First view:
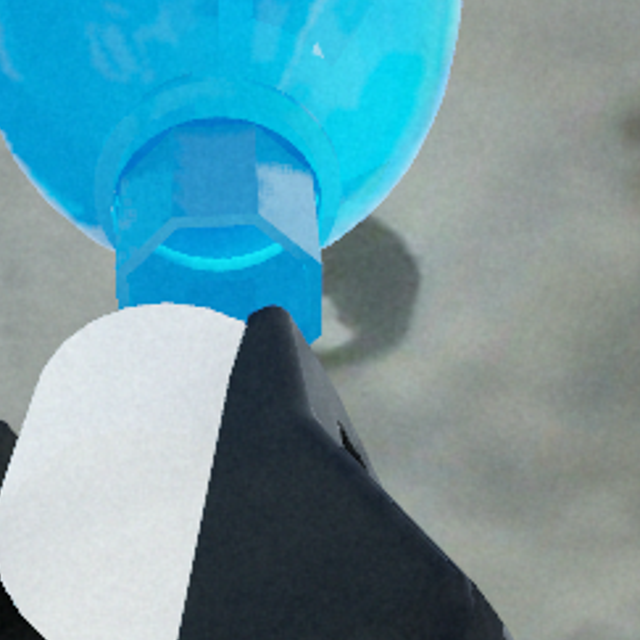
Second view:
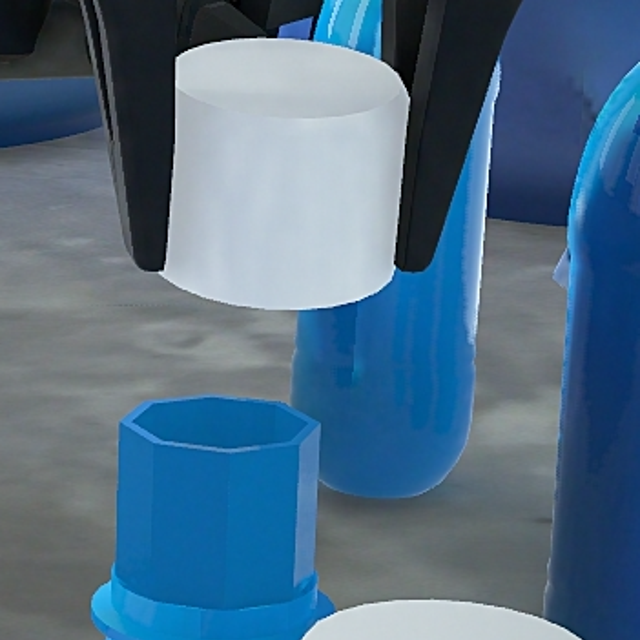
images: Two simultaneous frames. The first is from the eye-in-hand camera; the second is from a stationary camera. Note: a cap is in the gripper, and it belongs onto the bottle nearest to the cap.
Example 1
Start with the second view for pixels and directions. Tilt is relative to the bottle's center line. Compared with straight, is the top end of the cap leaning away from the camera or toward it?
Toward
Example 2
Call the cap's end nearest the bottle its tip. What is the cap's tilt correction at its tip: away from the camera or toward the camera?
The tip needs 9.9° toward the camera.
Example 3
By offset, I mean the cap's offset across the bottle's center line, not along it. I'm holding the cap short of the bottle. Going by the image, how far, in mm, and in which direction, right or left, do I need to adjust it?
5.7 mm, left
